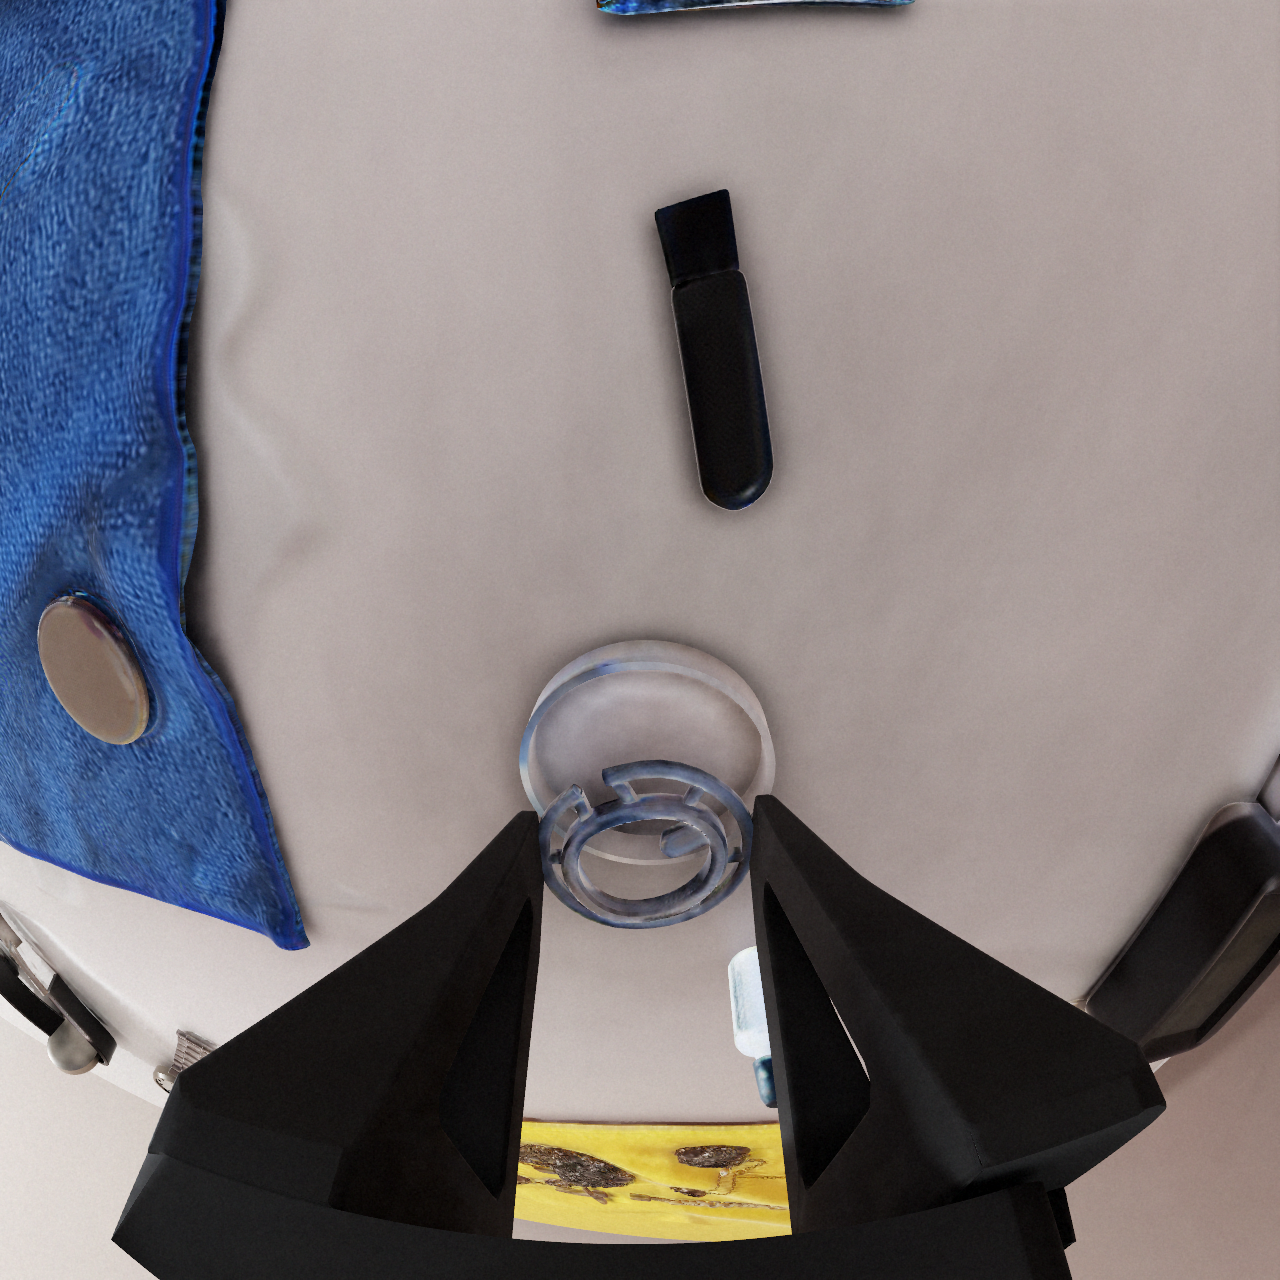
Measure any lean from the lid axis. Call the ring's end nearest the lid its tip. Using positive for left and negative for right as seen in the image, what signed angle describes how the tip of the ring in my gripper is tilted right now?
3°
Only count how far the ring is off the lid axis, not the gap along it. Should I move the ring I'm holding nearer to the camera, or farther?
I should move it nearer.
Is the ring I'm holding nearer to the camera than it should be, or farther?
It's farther than it should be.
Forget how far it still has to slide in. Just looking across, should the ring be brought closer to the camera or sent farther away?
closer
